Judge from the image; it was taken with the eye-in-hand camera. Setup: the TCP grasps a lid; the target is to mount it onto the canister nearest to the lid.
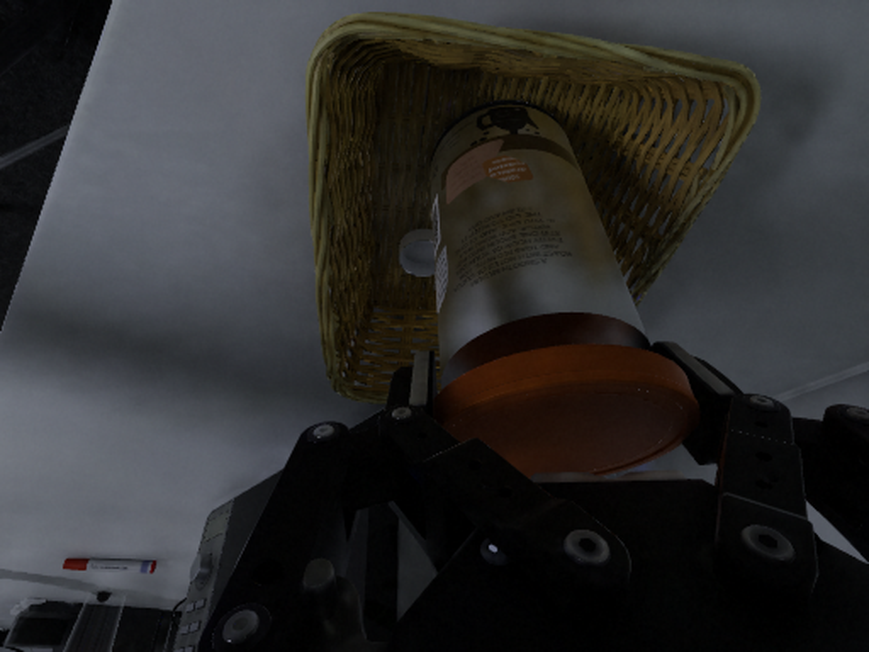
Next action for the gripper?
Swing the lid's back end 2.6 degrees towards the camera, pivoting on its leading end. Move the lid 12.6 mm away from the camera. Then slide it straight on.
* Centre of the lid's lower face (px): x=552, y=413
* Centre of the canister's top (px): x=544, y=379
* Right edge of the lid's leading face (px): x=687, y=393
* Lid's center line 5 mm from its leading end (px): x=555, y=428
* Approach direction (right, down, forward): [-0.04, -0.78, 0.62]
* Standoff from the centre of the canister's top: 19.6 mm
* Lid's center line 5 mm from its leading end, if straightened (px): x=556, y=428
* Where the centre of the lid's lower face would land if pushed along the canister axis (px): x=541, y=359
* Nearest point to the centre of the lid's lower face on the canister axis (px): x=555, y=430
